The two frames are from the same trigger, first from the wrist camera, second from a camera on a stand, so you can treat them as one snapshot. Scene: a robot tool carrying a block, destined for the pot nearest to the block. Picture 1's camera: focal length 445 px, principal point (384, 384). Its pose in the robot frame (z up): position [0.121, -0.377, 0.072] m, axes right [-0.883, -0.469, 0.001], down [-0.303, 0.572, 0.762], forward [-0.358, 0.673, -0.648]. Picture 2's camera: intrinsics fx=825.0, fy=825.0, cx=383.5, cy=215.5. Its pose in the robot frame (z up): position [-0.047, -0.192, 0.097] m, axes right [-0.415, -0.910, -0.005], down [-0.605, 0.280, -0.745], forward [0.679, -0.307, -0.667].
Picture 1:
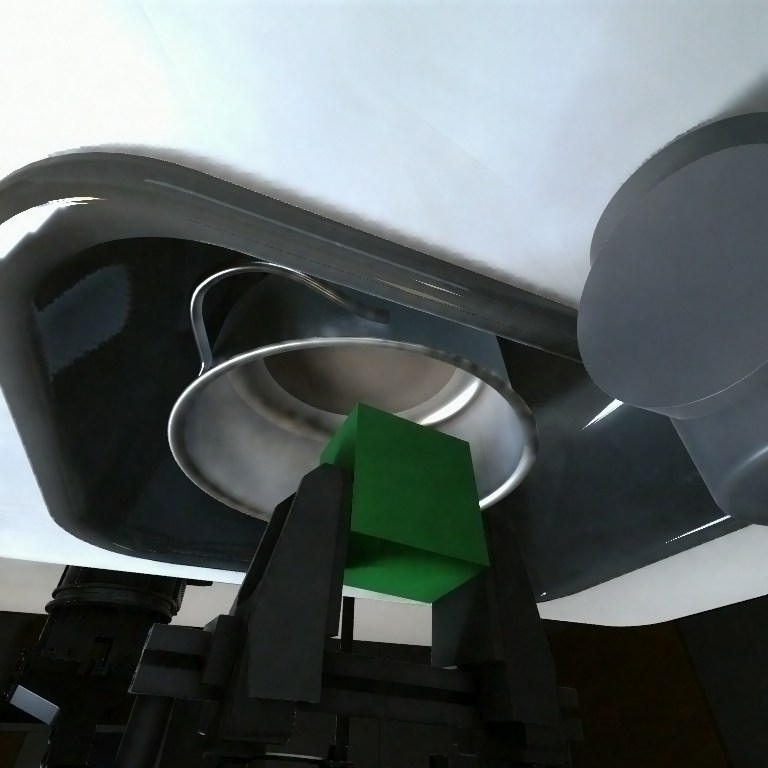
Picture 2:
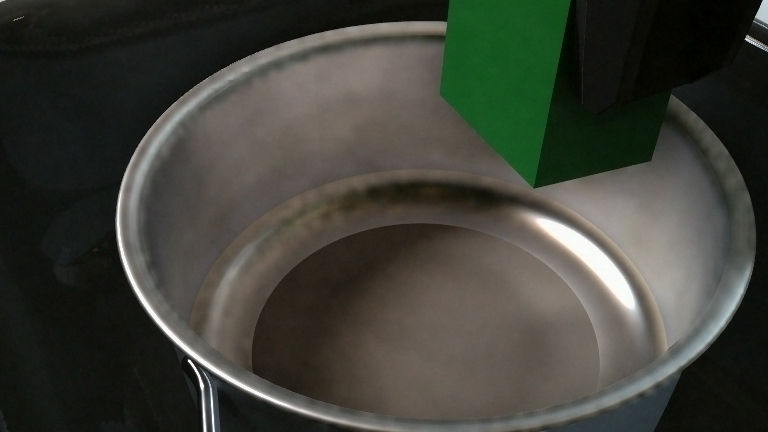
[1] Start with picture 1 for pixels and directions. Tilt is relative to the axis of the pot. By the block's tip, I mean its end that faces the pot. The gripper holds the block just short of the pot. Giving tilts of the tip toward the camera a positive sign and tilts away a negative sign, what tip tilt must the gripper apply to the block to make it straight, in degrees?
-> +6°

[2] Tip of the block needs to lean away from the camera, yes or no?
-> No

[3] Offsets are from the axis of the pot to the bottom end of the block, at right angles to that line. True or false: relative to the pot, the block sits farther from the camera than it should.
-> False

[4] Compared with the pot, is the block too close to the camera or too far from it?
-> Too close

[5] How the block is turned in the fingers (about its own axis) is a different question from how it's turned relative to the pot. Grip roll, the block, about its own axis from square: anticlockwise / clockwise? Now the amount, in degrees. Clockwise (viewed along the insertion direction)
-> 0°

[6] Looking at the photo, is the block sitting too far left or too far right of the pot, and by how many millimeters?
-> Too far right, 12 mm

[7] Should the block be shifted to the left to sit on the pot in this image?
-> Yes

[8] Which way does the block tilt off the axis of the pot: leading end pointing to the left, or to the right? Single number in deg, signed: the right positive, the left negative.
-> 0

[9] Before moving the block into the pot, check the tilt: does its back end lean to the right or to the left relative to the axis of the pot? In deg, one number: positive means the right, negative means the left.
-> 0
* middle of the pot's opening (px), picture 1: (355, 466)
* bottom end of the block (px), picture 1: (393, 448)
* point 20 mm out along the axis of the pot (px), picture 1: (352, 522)
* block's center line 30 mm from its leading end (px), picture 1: (395, 542)
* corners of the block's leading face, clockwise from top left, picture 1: (358, 401), (469, 442), (422, 486), (320, 454)
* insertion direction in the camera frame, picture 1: [0.00, -0.76, 0.65]
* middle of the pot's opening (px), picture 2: (431, 170)
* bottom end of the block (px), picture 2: (540, 126)
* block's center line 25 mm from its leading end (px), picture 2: (562, 8)
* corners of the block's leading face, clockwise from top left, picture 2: (439, 94), (545, 75), (651, 161), (533, 188)
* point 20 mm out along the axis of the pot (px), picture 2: (434, 84)
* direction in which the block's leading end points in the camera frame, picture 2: [-0.05, 0.80, 0.60]
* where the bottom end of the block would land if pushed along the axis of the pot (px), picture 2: (537, 146)
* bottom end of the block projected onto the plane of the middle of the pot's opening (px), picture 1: (393, 434)

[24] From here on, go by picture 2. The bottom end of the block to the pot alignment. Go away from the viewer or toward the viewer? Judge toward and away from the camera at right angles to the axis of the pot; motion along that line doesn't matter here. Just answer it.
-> toward

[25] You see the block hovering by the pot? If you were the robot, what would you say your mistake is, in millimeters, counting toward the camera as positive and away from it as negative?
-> -11 mm

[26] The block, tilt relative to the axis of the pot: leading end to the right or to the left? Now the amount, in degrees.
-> left, 3°

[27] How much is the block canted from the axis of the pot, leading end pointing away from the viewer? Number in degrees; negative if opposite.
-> -5
